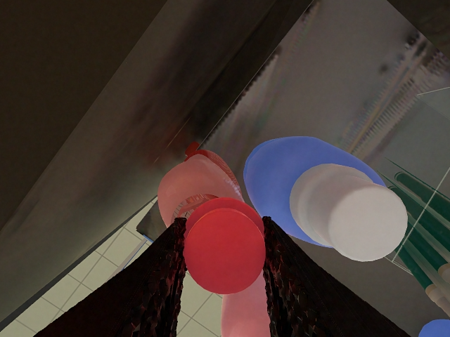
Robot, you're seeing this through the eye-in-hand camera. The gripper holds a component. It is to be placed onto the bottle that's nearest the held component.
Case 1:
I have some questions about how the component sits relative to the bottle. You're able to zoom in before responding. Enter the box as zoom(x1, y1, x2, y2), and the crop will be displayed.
zoom(110, 127, 320, 337)
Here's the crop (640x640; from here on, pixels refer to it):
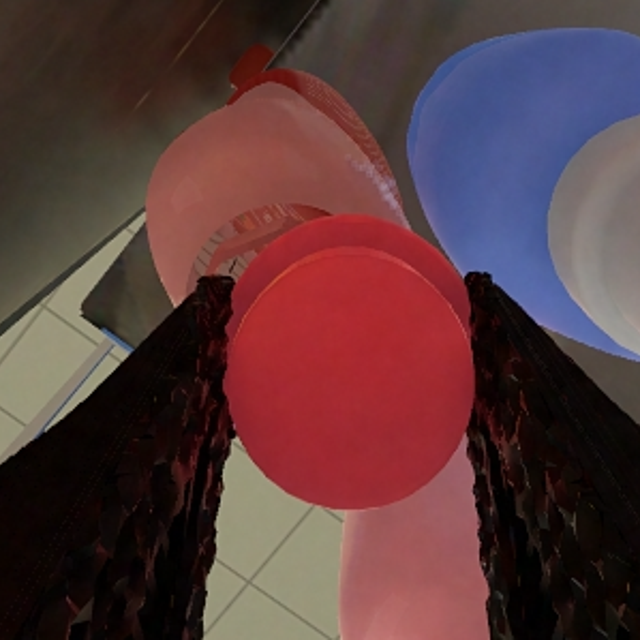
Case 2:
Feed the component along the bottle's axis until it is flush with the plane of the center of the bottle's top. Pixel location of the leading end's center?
(349, 322)
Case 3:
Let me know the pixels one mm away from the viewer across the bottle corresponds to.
6.1
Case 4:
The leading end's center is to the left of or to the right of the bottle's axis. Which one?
Right
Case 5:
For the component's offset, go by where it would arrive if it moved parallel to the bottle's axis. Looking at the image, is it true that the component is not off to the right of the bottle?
No
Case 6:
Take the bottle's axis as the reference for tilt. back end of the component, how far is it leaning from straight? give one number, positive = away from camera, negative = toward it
-14°
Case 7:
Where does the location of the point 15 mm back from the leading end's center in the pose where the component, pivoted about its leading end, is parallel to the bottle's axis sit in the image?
(351, 386)
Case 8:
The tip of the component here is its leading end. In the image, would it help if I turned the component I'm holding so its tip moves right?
No
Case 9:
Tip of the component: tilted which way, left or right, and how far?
2° to the right
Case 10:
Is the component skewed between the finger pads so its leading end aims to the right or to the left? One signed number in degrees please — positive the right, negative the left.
0
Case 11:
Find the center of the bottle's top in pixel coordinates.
(282, 323)
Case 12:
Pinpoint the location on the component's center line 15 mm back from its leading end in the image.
(350, 357)
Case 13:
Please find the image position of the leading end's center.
(349, 335)
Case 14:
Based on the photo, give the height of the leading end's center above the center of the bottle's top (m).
0.005
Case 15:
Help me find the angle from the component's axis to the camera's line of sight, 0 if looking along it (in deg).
10
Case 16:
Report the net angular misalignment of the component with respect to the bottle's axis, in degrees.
14
